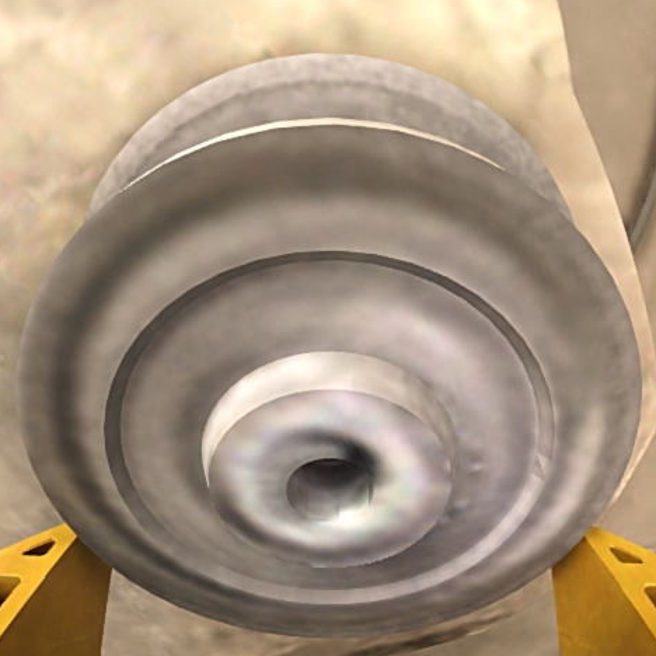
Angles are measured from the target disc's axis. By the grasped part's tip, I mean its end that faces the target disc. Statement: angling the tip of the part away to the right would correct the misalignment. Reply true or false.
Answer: true

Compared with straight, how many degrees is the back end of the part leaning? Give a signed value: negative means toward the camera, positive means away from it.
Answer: +5°

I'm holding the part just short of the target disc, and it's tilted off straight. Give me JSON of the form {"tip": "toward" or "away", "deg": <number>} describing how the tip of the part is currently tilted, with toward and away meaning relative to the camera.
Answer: {"tip": "toward", "deg": 5}

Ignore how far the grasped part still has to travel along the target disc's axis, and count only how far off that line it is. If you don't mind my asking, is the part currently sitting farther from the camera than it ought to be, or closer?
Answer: farther

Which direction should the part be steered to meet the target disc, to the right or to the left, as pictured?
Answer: It should be steered to the left.
